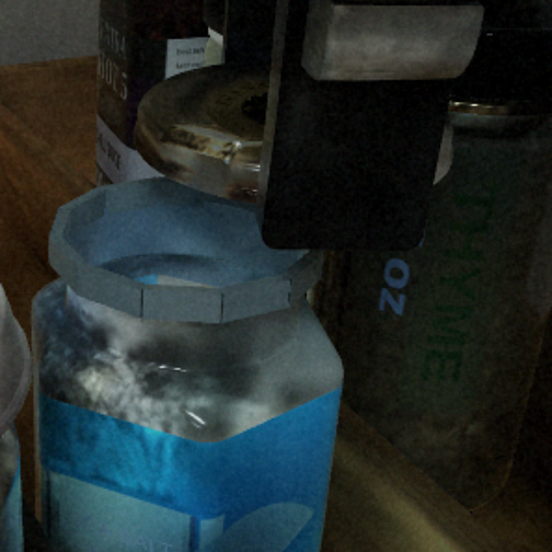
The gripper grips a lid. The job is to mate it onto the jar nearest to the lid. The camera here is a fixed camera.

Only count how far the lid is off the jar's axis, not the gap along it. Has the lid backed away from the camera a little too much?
Yes

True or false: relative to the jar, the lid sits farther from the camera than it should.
True

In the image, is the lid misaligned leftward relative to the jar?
No

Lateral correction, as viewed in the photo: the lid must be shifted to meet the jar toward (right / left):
Left

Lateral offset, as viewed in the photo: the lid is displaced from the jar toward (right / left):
Right
